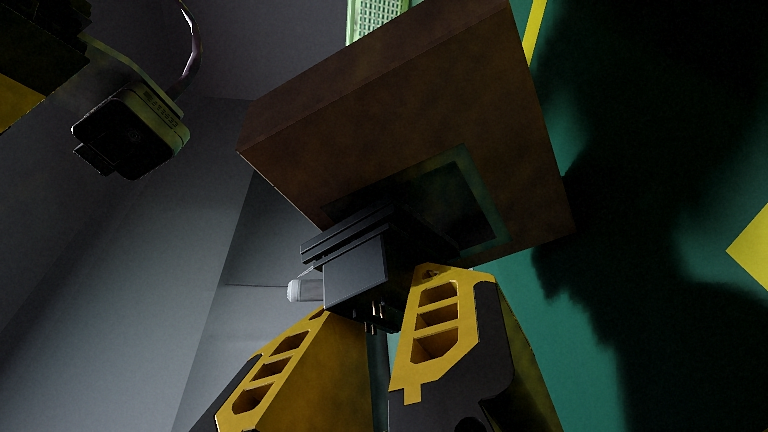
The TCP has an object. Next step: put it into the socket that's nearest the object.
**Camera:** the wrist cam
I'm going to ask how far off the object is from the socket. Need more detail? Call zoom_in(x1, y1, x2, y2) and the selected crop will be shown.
zoom_in(160, 0, 570, 410)
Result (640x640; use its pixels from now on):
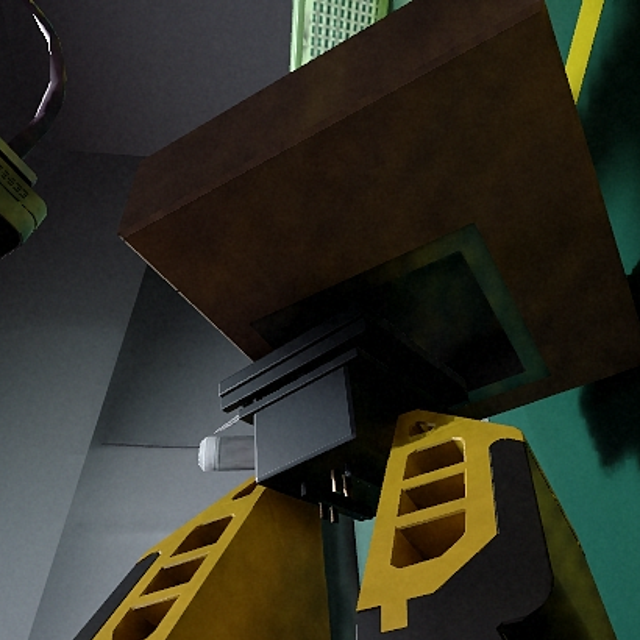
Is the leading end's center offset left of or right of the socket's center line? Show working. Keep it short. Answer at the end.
Leading end at (346,380), socket at (409,351)
Gap along the axis ≈ 3.9 mm
Pushed straight in, it lands at (345,368)
Its miss has a component of 65.8 px left
Scale that way ≈ 4.0 px/mm
Offset = 65.8 / 4.0 = 16.4 mm
=> left
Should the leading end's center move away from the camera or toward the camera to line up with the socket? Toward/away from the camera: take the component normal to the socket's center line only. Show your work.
Leading end at (346,380), socket at (409,351)
Gap along the axis ≈ 3.9 mm
Pushed straight in, it lands at (345,368)
Its miss has a component of 9.8 px away from the camera
Scale that way ≈ 2.6 px/mm
Offset = 9.8 / 2.6 = 3.8 mm
=> toward
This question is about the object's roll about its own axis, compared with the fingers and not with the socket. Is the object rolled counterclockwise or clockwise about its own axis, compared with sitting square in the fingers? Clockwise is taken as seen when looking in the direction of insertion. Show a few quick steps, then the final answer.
Across its leading end, its midline runs from (282,413) to (418,343)
Square in the fingers, that would run from (273,407) to (425,350)
So it's rolled about 10° counterclockwise
=> counterclockwise
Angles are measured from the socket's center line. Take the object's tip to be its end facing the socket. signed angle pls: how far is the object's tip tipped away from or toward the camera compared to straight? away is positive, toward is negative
-7°
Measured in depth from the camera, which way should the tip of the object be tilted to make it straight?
Away from the camera
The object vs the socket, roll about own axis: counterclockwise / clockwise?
counterclockwise
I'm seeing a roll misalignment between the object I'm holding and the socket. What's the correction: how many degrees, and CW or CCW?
10° CW
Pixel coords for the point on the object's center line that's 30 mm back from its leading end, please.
(360,494)
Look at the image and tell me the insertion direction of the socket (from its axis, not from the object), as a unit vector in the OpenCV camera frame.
[-0.06, -0.73, 0.68]
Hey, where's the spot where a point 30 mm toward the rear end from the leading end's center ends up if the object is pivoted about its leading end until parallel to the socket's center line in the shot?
(353,488)
